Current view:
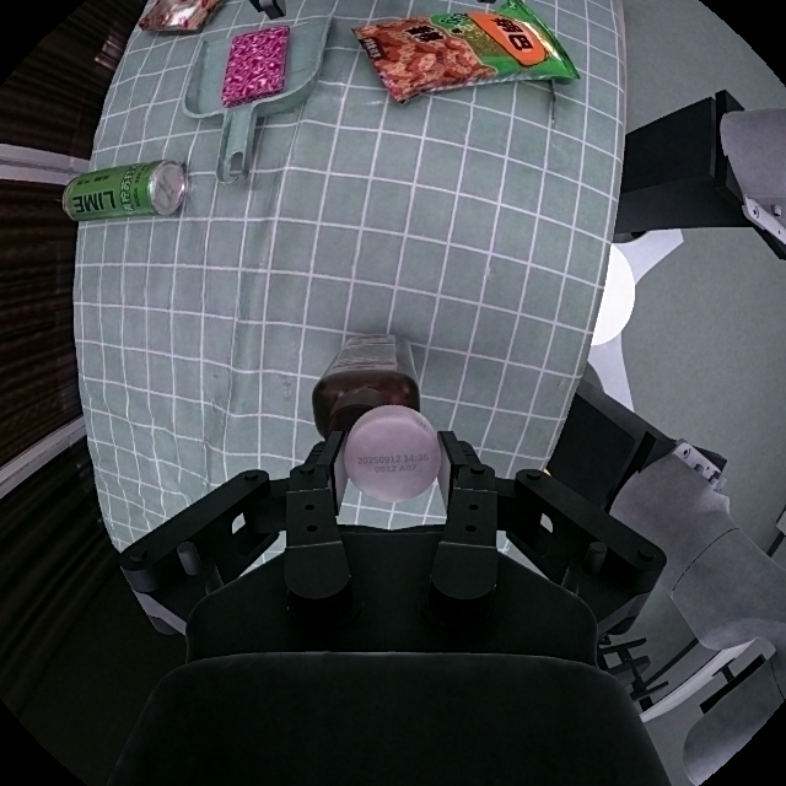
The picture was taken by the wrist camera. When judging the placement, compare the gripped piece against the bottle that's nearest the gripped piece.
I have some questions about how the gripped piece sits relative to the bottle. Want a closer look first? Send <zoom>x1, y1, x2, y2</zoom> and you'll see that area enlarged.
<zoom>270, 330, 530, 590</zoom>
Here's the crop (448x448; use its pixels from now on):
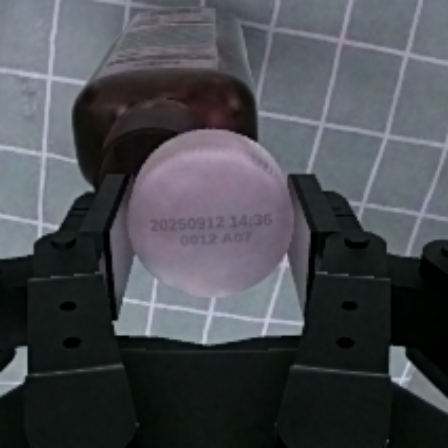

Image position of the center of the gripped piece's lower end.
(210, 203)

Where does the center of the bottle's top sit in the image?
(154, 185)

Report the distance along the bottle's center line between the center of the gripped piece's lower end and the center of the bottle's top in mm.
7.4 mm

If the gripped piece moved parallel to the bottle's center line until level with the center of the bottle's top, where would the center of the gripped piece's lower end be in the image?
(210, 190)

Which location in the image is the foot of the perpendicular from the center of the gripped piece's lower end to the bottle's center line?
(151, 197)

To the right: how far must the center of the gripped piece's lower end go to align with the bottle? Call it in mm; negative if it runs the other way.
-15.8

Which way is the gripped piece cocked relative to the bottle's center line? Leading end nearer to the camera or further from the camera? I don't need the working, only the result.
Further

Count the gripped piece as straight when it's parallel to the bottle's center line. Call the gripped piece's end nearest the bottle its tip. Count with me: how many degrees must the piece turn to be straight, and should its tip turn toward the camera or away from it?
6 degrees, toward the camera.

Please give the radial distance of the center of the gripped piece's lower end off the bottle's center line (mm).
15.8
